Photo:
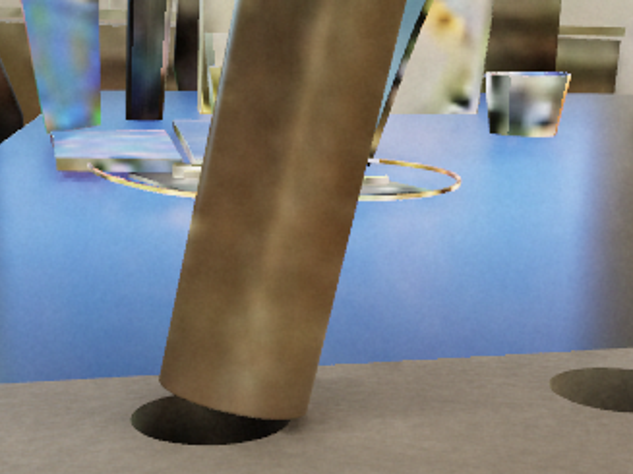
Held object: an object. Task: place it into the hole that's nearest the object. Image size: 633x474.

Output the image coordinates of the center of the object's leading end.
(233, 395)
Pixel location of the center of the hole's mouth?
(211, 416)
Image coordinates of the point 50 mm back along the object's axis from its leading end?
(312, 38)
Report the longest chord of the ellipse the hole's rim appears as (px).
160 px
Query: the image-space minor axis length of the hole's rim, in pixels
54 px
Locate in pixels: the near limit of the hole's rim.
(210, 445)
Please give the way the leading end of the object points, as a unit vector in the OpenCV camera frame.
[-0.23, 0.93, 0.27]
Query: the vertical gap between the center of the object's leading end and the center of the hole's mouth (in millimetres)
3.0 mm
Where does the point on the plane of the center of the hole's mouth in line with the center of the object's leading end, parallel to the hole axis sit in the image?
(233, 415)
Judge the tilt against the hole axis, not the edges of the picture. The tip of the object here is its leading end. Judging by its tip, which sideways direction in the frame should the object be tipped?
Right
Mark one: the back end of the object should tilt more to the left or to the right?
left
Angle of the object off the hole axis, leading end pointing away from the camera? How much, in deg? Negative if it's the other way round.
-4.9
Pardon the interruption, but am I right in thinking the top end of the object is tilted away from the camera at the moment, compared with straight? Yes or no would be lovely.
Yes
